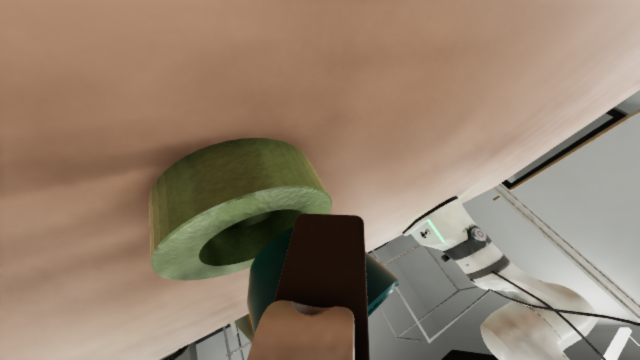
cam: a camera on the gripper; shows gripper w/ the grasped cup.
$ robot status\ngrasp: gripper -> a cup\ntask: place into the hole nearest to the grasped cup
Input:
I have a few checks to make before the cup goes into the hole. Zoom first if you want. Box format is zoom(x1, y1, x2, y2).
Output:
zoom(150, 80, 380, 310)
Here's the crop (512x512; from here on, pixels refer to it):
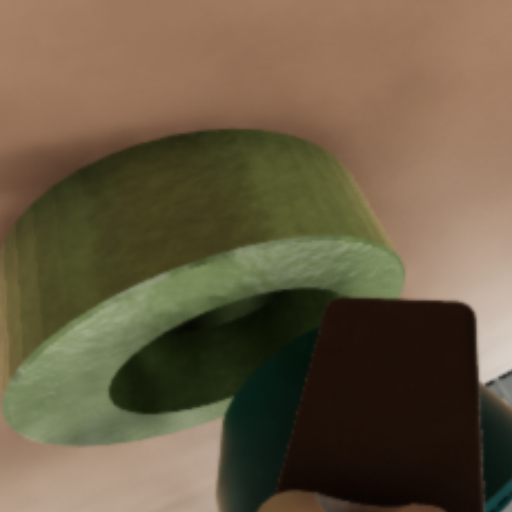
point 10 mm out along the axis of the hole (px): (255, 391)
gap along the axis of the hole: 15.5 mm
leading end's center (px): (311, 382)
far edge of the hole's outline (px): (259, 386)
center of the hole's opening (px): (243, 355)
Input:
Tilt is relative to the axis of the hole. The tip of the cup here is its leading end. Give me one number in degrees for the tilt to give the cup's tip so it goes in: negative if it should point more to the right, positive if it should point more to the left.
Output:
-10°
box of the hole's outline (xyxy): [109, 287, 349, 413]
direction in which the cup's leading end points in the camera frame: [-0.59, -0.58, 0.56]
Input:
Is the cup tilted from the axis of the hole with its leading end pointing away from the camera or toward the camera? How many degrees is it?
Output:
away, 10°
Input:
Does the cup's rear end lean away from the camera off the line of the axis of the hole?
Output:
no
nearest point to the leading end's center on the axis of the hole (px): (262, 412)
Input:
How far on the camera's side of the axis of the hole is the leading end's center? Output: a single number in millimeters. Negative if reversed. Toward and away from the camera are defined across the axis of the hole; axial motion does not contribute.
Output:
5.7
